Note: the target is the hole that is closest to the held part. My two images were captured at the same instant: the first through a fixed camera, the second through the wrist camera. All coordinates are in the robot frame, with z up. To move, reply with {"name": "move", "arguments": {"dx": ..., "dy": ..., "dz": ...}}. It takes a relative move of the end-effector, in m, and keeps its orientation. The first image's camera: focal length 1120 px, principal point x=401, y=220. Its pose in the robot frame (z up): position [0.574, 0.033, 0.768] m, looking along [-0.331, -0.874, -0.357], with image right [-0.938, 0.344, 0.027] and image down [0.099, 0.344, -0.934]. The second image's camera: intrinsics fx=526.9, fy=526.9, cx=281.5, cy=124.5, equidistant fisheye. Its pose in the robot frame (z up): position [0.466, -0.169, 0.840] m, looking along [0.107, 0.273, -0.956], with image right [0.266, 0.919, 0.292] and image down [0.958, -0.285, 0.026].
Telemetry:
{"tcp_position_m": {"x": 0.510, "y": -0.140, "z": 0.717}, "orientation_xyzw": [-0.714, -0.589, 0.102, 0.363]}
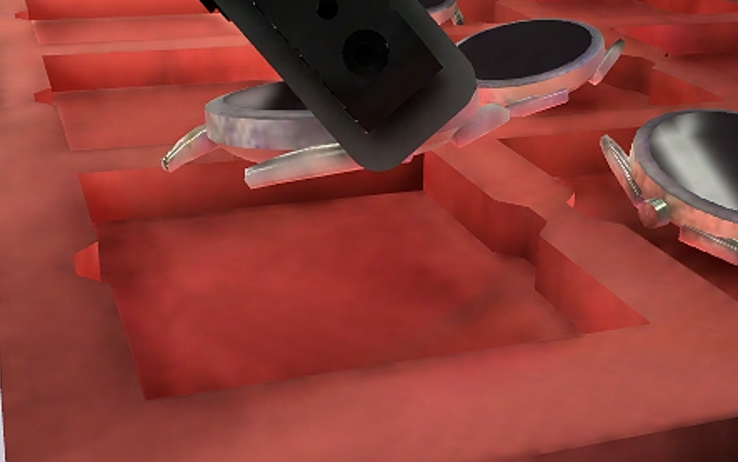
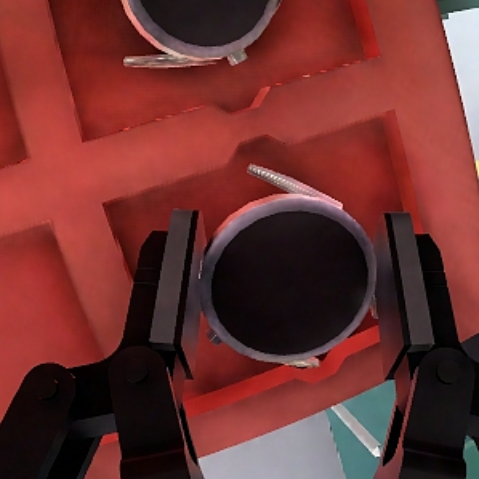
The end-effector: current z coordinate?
0.717
